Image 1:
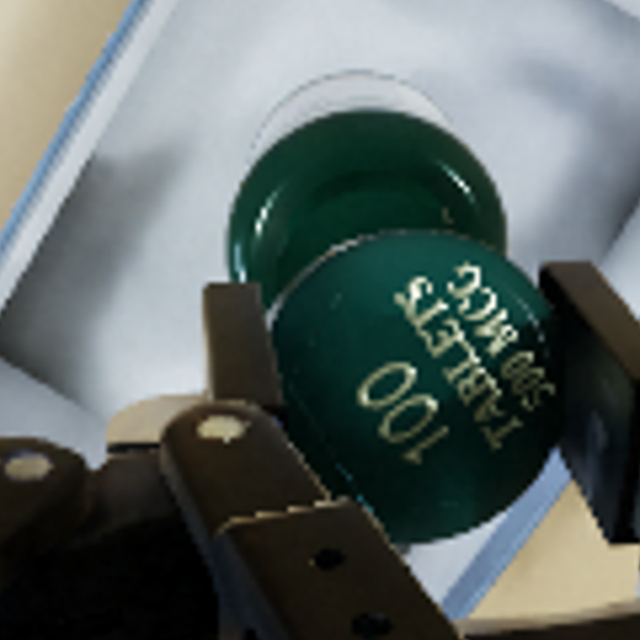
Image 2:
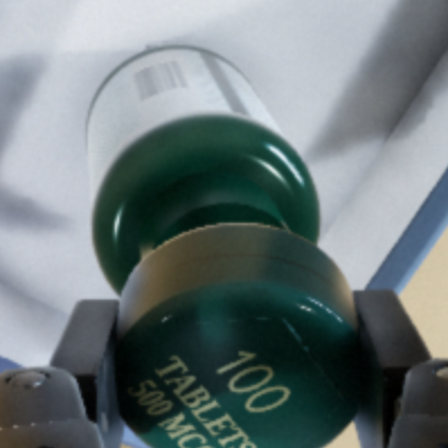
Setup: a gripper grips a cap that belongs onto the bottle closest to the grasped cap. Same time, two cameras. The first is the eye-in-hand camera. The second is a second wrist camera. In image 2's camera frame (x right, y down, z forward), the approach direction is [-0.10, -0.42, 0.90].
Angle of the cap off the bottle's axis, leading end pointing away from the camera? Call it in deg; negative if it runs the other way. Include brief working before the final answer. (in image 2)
If it were straight, the cap would be seen about 28° from end-on
It's seen about 40° from end-on
Its back end leans 40 - 28 = 12° further from the camera, so its leading end points nearer to the camera
Answer: -12
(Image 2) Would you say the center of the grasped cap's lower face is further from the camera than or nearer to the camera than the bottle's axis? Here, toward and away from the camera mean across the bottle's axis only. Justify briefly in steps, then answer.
Image 2: leading end at (235, 318), bottle at (224, 277)
Image 1: leading end at (395, 378), bottle at (373, 286)
Let g be the gap along the axis, d the offset away from image 2's camera, and s the offset to the right in image 2
s ≈ -0.4 mm
In image 2 it looks 7.1 mm out along the axis: 0.43 g + 0.9 d = 7.1
In image 1 it looks 12.8 mm out along the axis: 0.25 g - 0.96 d + 0.13 s = 12.8
Solving: g = 28.8 mm, d = -5.9 mm
Answer: nearer
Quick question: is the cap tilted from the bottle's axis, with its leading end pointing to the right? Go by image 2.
yes
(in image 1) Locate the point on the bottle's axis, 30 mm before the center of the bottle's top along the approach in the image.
(381, 341)
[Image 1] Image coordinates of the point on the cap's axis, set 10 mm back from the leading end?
(408, 384)
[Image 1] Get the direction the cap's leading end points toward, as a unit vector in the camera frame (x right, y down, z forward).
[0.05, 0.16, 0.99]
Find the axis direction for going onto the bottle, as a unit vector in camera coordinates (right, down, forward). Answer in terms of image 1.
[0.16, -0.07, 0.98]
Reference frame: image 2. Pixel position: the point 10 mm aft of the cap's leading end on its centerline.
(237, 358)
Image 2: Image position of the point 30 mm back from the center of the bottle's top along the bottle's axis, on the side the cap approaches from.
(248, 349)
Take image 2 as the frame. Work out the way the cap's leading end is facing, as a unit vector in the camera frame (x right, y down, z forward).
[0.01, -0.62, 0.78]
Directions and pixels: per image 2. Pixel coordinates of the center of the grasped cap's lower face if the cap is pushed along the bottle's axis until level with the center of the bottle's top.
(213, 251)
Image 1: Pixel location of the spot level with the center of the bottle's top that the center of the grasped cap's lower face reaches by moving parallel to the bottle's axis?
(385, 321)
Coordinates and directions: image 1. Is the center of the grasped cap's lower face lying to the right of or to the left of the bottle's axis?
right
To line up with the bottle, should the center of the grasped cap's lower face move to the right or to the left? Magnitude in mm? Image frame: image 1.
1.1 mm left
